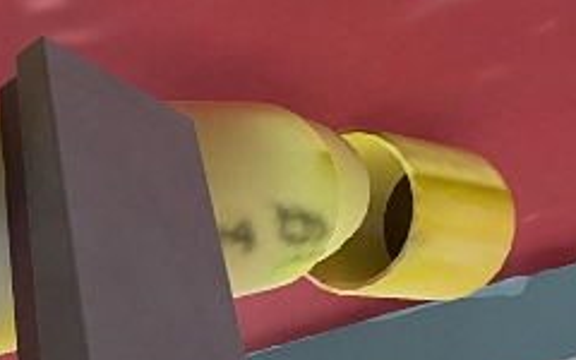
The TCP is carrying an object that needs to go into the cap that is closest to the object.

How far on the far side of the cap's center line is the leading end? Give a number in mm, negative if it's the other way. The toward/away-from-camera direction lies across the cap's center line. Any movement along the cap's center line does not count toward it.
0.5
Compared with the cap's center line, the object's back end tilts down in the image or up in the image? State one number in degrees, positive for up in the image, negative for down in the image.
-7
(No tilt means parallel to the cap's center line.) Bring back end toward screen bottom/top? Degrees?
Toward screen top, 7°
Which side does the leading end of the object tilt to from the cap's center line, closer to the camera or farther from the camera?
Farther
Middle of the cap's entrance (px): (349, 210)
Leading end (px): (311, 189)
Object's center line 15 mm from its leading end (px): (258, 195)
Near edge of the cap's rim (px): (412, 220)
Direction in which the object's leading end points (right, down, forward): [0.63, -0.08, 0.78]
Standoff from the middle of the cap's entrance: 8.5 mm
